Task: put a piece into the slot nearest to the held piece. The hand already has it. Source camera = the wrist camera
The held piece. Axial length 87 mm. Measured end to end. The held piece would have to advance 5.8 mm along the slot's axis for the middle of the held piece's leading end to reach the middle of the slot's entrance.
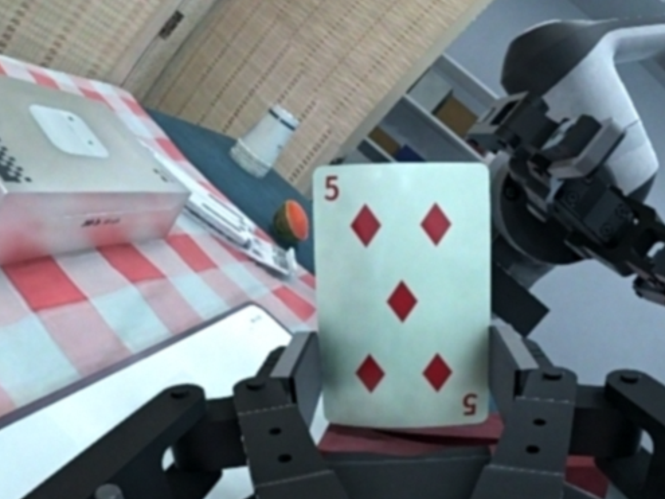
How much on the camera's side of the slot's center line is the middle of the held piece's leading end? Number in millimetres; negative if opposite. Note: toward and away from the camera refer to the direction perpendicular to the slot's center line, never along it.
+4.6
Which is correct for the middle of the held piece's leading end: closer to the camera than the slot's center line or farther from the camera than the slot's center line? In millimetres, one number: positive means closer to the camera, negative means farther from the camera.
+4.6
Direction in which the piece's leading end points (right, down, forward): [0.02, 1.00, 0.05]
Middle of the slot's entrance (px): [458, 441]
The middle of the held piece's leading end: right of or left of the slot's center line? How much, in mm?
Left, 19.0 mm
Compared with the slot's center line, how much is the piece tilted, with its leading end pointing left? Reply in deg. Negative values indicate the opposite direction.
-5
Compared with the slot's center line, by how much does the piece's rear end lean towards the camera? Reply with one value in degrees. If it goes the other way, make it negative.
+4
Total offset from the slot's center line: 19.5 mm
